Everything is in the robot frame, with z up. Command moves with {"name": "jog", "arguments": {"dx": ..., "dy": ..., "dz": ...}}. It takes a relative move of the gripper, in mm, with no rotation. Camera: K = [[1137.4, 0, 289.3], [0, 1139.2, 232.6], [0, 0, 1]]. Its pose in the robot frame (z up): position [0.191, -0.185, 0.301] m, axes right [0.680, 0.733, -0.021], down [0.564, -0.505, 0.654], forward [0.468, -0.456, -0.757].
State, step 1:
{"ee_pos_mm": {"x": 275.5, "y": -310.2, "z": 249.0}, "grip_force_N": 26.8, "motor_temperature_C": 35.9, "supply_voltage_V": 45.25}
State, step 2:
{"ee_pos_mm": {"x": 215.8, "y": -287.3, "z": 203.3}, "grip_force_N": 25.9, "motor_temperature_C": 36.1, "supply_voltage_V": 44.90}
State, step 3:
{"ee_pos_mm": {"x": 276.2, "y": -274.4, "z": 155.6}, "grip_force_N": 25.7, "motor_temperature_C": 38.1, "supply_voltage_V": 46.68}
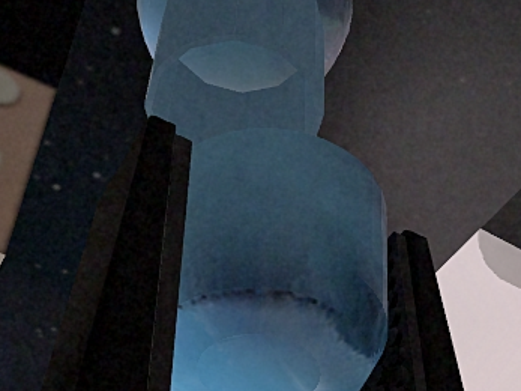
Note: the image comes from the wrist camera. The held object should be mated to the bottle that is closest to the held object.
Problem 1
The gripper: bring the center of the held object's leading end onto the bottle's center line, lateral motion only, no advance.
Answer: {"name": "jog", "arguments": {"dx": -7.0, "dy": -3.8, "dz": 0.0}}
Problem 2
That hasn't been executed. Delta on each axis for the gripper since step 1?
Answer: {"x": 0.7, "y": 35.8, "z": -93.4}
